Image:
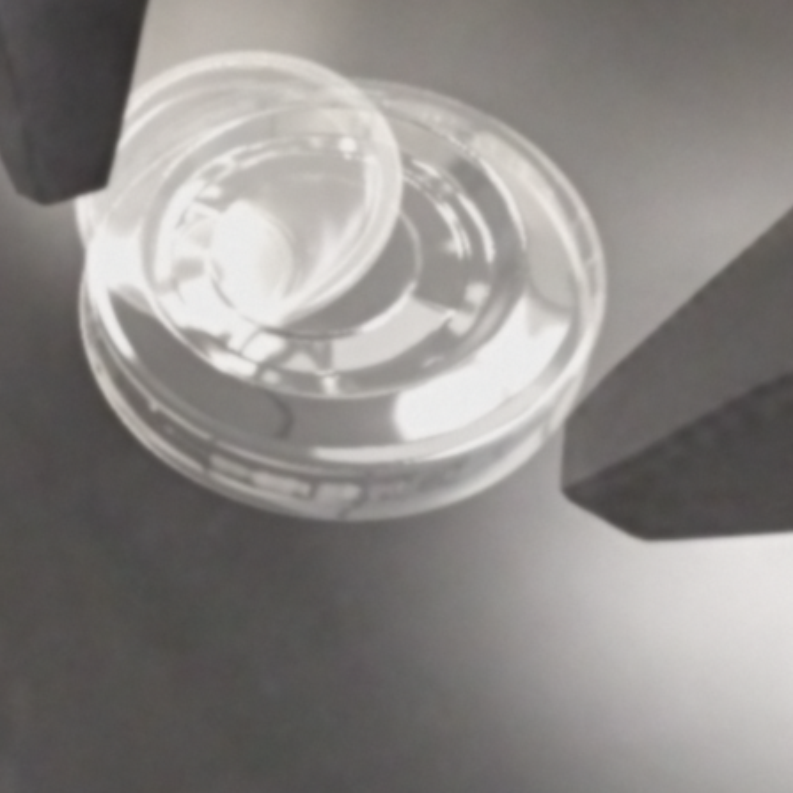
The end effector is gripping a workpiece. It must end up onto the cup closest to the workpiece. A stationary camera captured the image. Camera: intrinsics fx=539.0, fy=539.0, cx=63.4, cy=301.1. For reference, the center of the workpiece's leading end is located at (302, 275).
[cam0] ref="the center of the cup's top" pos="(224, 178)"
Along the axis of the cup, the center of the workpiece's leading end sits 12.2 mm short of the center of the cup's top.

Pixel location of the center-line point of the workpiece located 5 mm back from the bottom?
(308, 249)

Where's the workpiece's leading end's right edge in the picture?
(594, 290)

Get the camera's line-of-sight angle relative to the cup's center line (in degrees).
30.1

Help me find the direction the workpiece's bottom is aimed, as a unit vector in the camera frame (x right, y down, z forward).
[0.26, 0.48, 0.84]

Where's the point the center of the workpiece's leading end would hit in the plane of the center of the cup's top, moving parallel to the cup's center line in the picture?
(291, 309)

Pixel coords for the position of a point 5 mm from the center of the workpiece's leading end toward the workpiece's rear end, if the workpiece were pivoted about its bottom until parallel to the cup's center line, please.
(307, 257)

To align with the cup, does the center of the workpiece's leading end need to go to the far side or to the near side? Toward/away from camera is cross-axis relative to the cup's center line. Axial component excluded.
far side

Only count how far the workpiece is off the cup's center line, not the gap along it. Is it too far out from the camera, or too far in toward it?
Too far in toward the camera, 18.5 mm.

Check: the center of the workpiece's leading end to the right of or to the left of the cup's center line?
right

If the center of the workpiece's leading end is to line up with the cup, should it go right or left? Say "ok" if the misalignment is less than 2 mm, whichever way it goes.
left

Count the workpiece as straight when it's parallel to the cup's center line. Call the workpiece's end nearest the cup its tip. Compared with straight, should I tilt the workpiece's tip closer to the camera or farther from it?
Farther from the camera.

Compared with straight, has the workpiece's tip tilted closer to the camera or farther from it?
Closer to the camera.
